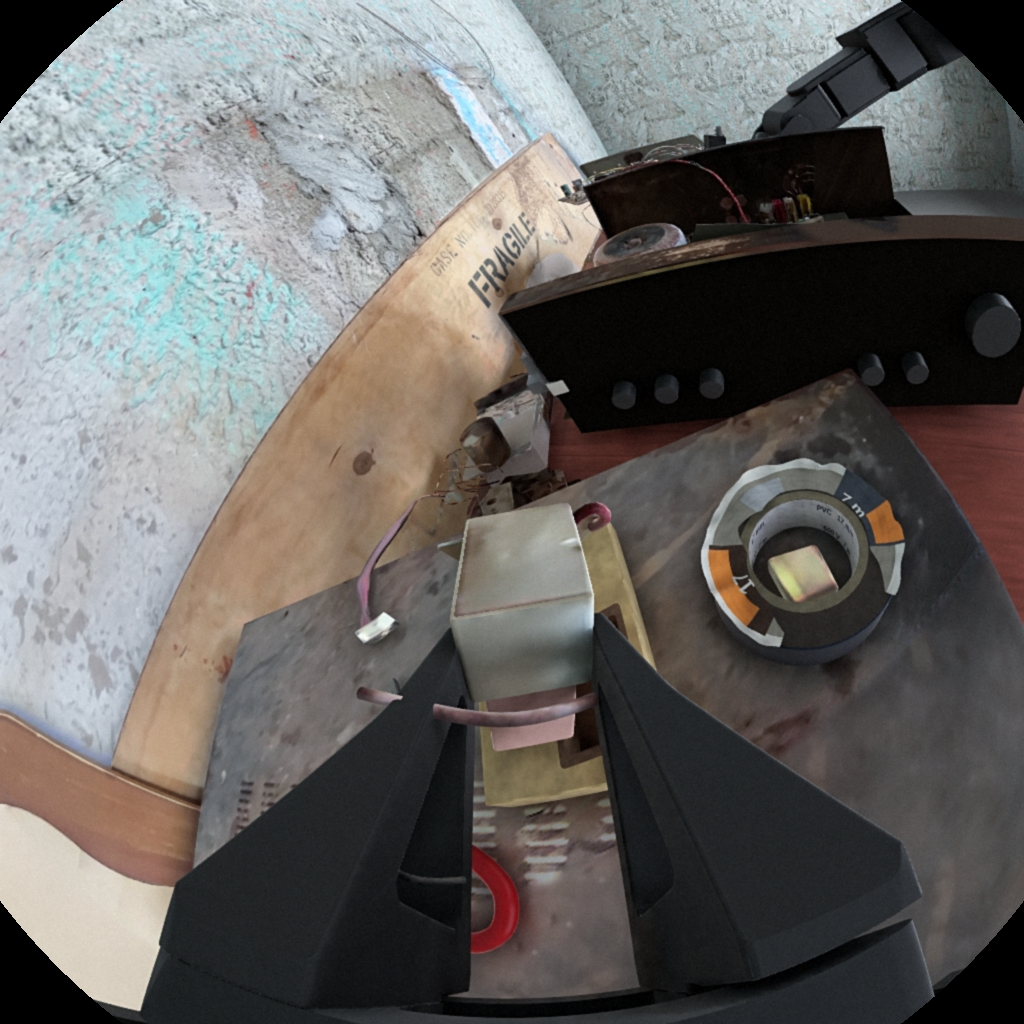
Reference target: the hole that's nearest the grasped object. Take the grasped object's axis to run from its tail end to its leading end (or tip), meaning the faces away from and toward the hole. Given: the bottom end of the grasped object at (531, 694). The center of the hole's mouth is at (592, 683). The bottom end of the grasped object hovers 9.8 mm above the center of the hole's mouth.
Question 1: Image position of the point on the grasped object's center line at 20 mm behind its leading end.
(525, 646)
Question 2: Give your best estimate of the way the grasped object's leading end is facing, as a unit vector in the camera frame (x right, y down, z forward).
[0.12, 0.88, 0.47]
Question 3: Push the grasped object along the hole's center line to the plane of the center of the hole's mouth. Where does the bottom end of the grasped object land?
(546, 702)
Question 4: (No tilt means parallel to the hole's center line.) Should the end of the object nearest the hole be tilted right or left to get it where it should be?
right
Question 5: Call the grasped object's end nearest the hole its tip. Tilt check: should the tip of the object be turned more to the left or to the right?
right
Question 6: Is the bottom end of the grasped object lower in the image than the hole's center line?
yes
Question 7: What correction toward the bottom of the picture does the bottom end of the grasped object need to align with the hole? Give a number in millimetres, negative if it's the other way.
-3.0
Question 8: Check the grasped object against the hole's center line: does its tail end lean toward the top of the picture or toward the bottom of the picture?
up
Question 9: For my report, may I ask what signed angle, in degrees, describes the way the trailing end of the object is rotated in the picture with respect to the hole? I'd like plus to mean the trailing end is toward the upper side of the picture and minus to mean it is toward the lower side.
+21°
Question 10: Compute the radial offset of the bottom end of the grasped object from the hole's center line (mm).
15.3
